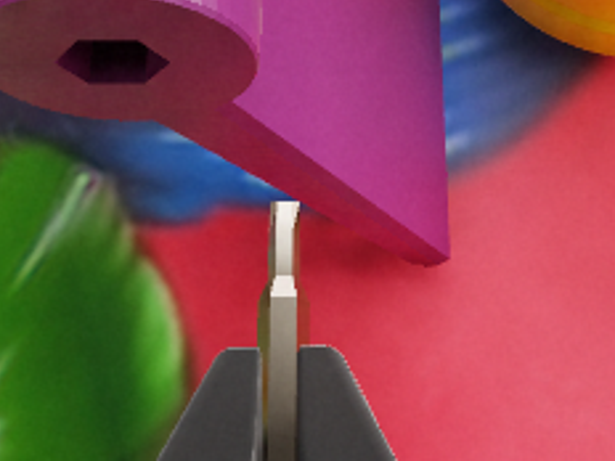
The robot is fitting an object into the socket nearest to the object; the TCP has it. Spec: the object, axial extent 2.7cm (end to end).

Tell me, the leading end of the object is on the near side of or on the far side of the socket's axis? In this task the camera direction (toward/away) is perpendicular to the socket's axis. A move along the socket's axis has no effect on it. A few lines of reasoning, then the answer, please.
Leading end at (285, 202), socket at (112, 62)
Gap along the axis ≈ 10.4 mm
Pushed straight in, it lands at (287, 96)
Its miss has a component of 24.5 px to the far side
Scale that way ≈ 4.62 px/mm
Offset = 24.5 / 4.62 = 5.3 mm
Answer: Far side
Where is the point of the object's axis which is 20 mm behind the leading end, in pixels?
(282, 435)
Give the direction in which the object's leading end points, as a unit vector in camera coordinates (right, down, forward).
[0.01, -0.87, 0.49]
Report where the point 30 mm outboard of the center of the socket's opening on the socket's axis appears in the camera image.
(77, 406)
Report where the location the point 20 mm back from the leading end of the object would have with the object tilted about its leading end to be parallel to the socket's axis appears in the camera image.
(279, 434)
